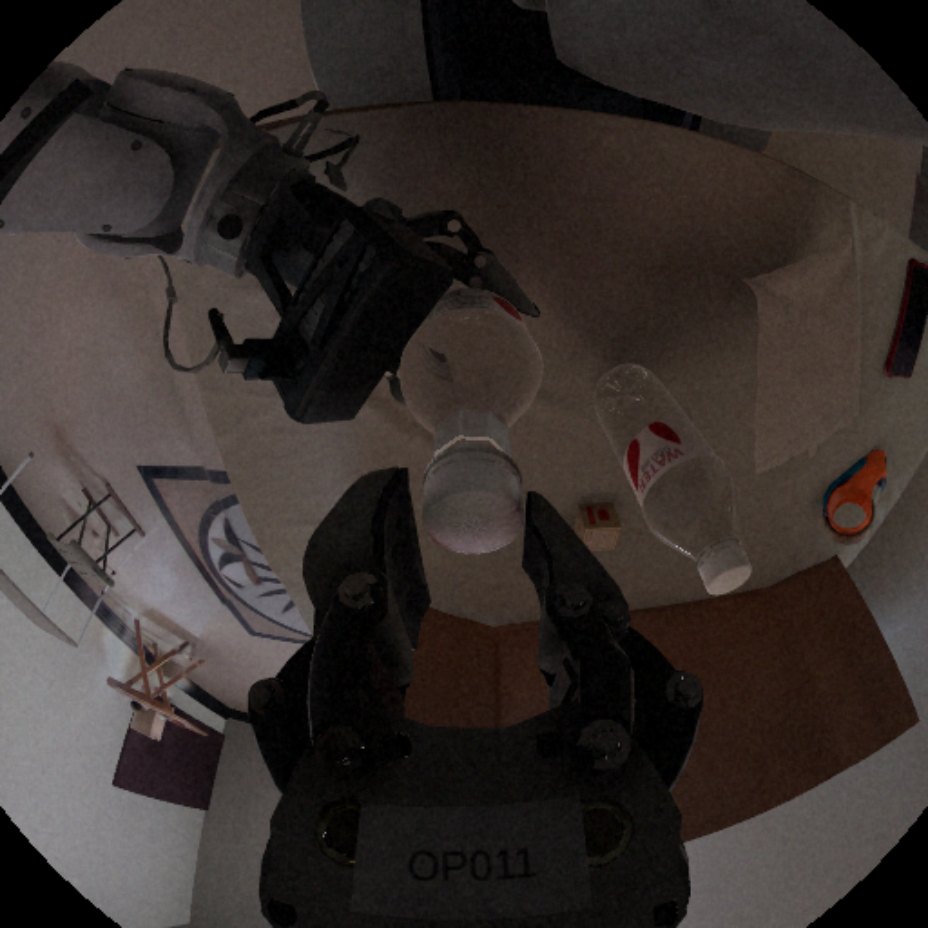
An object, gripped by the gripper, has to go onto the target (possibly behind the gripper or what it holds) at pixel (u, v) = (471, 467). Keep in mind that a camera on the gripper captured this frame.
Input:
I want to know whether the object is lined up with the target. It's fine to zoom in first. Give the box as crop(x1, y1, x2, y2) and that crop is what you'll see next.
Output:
crop(360, 380, 550, 570)
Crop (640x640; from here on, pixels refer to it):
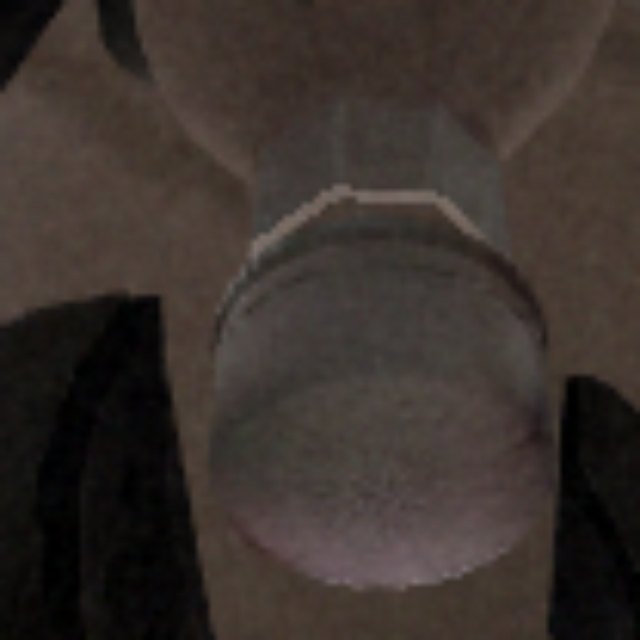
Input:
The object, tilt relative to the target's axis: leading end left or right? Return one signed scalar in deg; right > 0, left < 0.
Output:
0
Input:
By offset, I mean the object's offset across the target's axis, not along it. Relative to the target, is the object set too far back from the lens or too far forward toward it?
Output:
Too far back from the lens, 5 mm.
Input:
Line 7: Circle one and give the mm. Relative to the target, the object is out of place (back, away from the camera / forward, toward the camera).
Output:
Back, away from the camera, 5 mm
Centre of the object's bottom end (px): [380, 346]
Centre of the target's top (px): [376, 295]
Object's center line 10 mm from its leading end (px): [380, 419]
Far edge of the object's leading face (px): [379, 457]
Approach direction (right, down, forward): [0.02, -0.63, 0.77]
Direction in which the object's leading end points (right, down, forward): [0.01, -0.66, 0.75]
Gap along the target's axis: 2 mm
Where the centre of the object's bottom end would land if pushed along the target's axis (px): [380, 333]
